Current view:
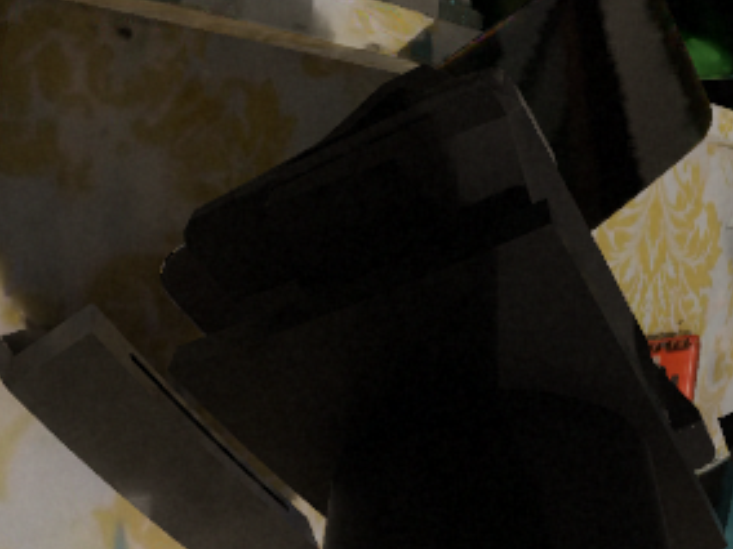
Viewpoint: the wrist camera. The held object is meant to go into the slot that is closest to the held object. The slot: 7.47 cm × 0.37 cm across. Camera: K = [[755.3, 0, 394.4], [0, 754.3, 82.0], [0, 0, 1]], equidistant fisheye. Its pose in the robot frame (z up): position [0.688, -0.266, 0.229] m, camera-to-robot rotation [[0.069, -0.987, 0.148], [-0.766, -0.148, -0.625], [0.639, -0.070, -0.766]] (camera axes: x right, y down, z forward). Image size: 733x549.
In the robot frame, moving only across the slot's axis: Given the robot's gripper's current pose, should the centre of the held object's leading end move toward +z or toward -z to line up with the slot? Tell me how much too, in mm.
+z, 9.4 mm

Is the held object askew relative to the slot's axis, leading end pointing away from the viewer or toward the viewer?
away

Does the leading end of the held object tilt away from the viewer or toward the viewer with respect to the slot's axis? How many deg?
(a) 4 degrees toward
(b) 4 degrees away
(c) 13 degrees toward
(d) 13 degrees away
b

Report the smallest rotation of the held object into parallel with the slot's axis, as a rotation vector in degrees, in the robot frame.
[3, 2, -1]

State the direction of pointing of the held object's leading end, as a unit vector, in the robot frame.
[-0.64, 0.60, -0.48]

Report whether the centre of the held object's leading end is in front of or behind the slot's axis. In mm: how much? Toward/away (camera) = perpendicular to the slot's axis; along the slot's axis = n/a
Unclear from this view: probably between 8.0 mm in front and 3.0 mm behind. I'd look again from closer, or from another side.

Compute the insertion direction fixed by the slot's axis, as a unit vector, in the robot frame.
[-0.64, 0.65, -0.42]

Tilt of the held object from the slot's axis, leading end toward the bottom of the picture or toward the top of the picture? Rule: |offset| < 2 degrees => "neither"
neither

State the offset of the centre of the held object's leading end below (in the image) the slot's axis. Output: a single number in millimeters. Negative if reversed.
-17.2

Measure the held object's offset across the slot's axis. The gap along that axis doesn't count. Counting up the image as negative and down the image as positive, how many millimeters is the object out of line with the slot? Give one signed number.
-17.2 mm
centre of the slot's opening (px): (214, 440)
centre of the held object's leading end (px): (227, 360)
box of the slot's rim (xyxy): [130, 351, 290, 513]
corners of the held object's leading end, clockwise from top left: (158, 283), (290, 421), (291, 425), (158, 287)
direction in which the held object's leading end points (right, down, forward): [-0.81, 0.57, -0.10]
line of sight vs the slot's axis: 73 degrees
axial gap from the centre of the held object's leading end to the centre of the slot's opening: 16.8 mm
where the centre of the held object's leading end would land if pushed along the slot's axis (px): (181, 391)
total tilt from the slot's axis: 4 degrees
